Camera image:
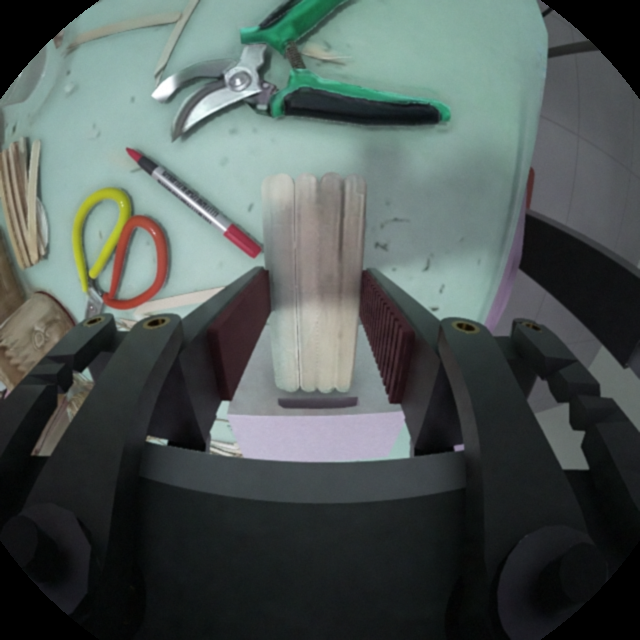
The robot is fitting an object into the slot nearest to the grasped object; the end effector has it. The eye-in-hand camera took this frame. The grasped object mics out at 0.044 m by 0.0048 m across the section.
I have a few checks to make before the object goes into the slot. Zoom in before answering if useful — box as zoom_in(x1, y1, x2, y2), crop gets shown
zoom_in(120, 90, 510, 480)
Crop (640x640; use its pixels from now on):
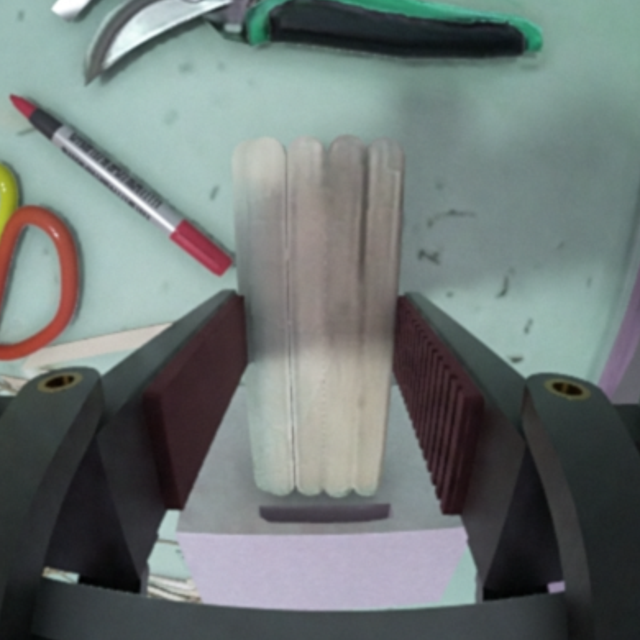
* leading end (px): [318, 492]
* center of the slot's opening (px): [326, 514]
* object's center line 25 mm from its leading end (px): [318, 435]
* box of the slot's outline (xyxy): [258, 503, 394, 523]
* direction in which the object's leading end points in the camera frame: [-0.01, 0.89, 0.46]
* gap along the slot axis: 3.2 mm
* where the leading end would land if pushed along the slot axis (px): [318, 498]
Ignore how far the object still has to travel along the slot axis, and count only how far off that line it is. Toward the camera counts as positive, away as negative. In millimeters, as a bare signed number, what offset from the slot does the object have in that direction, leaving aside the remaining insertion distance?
-7.1
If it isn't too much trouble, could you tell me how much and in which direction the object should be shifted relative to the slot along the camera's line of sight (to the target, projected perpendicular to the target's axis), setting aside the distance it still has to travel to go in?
7.1 mm toward the camera
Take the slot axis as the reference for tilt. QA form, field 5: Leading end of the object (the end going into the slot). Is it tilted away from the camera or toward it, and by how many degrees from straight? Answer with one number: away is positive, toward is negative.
-7°
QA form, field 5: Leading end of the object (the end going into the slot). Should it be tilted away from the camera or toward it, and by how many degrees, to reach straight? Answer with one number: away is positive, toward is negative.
7°
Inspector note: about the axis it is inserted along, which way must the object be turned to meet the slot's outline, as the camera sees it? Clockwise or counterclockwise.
counterclockwise
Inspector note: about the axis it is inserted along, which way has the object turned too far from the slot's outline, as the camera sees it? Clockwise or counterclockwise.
clockwise
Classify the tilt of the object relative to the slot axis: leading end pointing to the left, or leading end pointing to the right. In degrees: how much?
1° right
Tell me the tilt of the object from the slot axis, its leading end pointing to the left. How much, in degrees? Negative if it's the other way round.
-1
